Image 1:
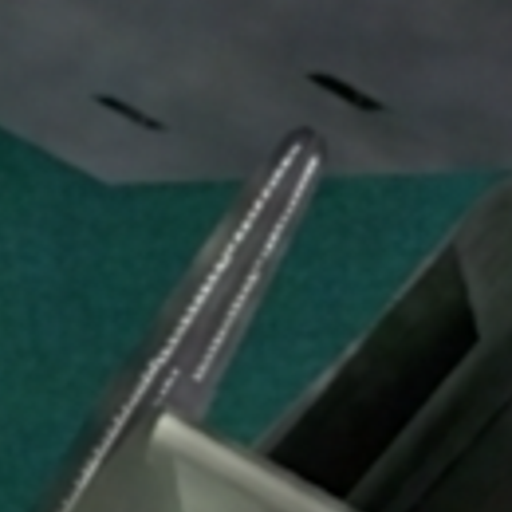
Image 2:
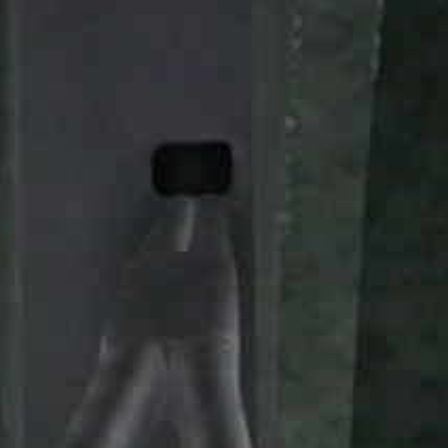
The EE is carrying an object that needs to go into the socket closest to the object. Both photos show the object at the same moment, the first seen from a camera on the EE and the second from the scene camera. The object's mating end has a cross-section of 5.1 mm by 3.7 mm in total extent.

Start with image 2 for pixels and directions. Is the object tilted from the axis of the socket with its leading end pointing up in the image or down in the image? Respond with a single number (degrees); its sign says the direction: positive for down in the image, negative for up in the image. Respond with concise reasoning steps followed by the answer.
Leading end at (195, 208)
30 mm back along its center line: (172, 336)
If it were straight, that would be at (202, 242)
The difference has a component of 95.3 px down in the image
At about 18.15 px/mm, that's 95.3 / 18.15 = 5.3 mm
Its back end leans asin(5.3 / 30) = 10° that way, so its leading end points up in the image
Answer: -10
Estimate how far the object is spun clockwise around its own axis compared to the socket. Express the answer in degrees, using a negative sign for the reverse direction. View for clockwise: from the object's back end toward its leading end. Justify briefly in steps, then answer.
Across its leading end, its midline runs from (170, 209) to (220, 208)
Matched to the socket, that would run from (170, 209) to (220, 208)
So it's rolled about 0°
Answer: 0
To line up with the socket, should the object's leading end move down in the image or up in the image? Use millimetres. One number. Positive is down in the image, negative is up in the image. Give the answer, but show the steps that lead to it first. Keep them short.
Leading end at (195, 208), socket at (194, 173)
Gap along the axis ≈ 3.1 mm
Pushed straight in, it lands at (194, 205)
Its miss has a component of 32.2 px down in the image
Scale that way ≈ 14.97 px/mm
Offset = 32.2 / 14.97 = 2.2 mm
Answer: -2.2
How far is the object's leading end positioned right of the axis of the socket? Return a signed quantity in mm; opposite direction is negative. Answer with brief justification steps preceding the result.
Leading end at (195, 208), socket at (194, 173)
Gap along the axis ≈ 3.1 mm
Pushed straight in, it lands at (194, 205)
Its miss has a component of 0.2 px right
Scale that way ≈ 15.15 px/mm
Offset = 0.2 / 15.15 = 0.0 mm
Answer: 0.0
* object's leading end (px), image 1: (314, 131)
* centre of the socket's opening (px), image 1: (345, 91)
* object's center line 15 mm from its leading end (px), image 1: (208, 310)
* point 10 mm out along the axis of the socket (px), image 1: (290, 217)
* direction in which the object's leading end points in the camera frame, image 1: [0.51, -0.86, -0.03]
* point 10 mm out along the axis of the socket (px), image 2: (196, 181)
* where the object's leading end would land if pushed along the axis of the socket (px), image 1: (331, 93)
